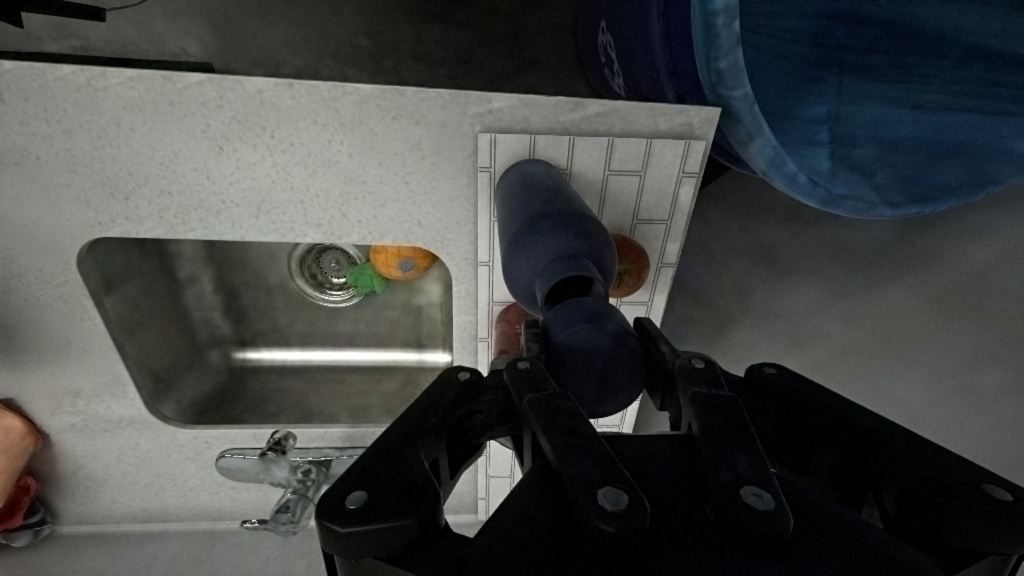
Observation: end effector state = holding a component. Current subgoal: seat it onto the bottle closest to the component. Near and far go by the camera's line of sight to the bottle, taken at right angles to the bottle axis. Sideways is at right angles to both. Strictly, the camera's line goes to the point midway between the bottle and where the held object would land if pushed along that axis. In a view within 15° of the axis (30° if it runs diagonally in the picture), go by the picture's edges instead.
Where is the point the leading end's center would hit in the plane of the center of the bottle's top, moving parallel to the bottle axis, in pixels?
[567, 302]

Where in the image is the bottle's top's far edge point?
[585, 329]

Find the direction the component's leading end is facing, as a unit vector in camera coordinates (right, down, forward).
[0.00, -0.33, 0.94]

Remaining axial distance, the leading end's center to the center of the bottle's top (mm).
34 mm

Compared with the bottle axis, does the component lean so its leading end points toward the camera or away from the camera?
Away

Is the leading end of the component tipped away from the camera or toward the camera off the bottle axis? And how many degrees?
Away, 9 degrees

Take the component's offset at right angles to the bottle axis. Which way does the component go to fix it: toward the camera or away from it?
Away from the camera, 2 mm.

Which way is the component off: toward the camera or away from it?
Toward the camera, 2 mm.

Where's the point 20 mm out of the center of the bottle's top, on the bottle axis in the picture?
[583, 324]

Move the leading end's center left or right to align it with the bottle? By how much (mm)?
Right, 3 mm

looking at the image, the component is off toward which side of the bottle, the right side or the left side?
the left side

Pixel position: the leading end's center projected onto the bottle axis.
[590, 341]

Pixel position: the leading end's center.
[582, 340]

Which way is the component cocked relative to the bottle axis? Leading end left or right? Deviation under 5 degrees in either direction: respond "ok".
ok
